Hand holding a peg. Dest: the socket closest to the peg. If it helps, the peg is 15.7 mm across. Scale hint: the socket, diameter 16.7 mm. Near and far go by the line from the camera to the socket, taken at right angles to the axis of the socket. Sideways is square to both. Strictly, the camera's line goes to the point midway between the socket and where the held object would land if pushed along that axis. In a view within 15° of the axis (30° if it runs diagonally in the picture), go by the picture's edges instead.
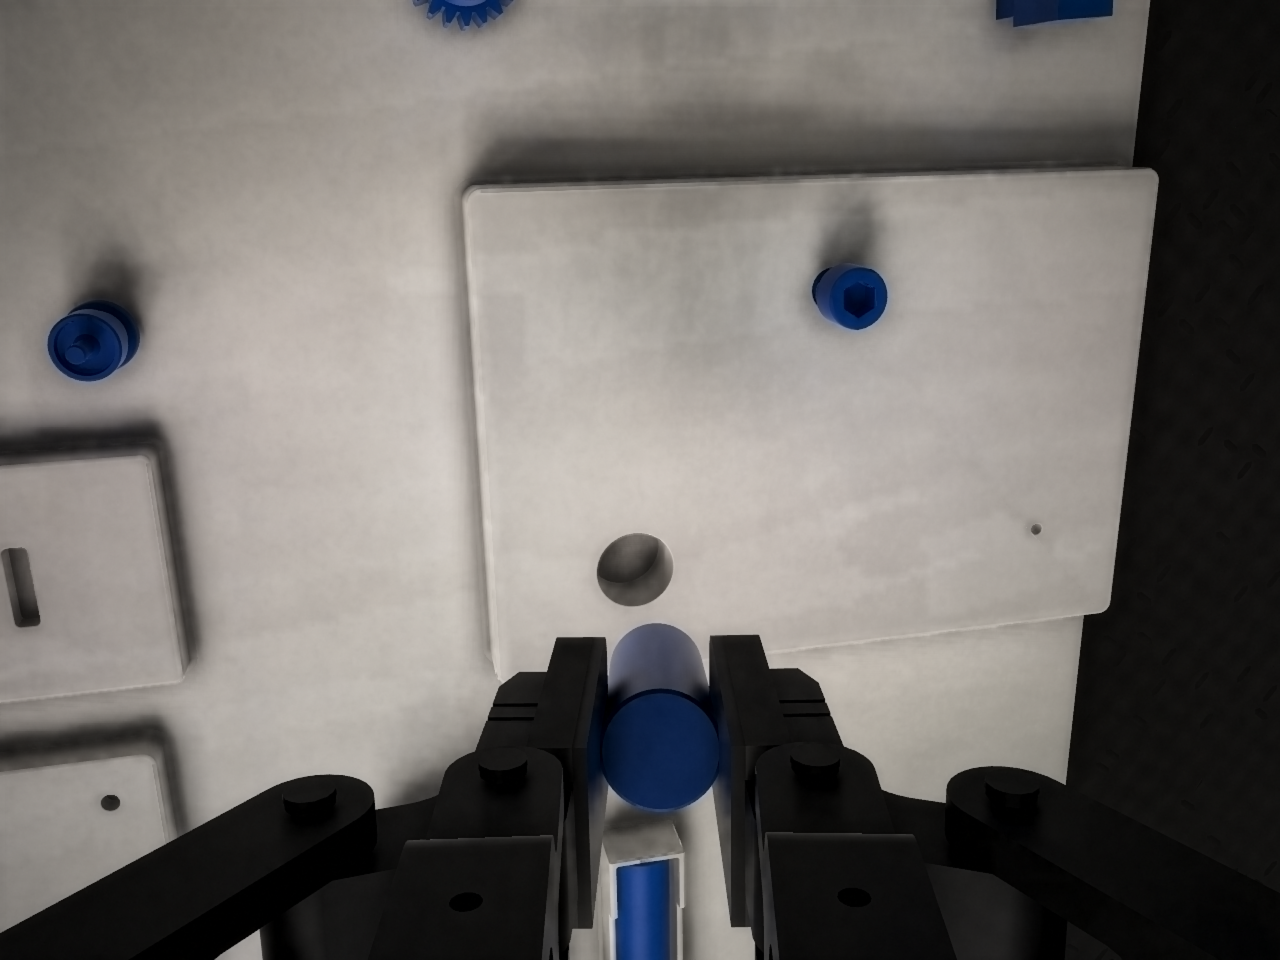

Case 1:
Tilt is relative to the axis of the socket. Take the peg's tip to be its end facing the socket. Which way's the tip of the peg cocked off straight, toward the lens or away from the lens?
Away
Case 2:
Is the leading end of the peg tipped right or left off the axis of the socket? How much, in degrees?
right, 4.5°
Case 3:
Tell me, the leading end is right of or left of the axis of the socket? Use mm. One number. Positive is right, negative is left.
-5.8
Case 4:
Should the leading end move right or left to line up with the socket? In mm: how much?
right, 5.8 mm
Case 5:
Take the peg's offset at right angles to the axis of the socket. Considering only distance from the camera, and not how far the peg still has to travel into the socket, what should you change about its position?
Move it farther from the camera
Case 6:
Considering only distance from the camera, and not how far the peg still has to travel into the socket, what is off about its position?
It is too close to the camera
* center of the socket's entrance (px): (635, 570)
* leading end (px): (656, 668)
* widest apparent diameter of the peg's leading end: 93 px
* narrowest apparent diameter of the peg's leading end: 91 px
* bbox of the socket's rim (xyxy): [597, 533, 672, 605]
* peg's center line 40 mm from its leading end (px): (659, 732)
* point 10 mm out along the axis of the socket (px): (646, 587)
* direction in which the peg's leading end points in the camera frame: [0.00, -0.04, 1.00]
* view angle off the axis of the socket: 24.9°
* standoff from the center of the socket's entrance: 54.5 mm
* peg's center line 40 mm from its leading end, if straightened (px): (725, 799)
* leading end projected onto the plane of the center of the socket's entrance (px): (596, 555)
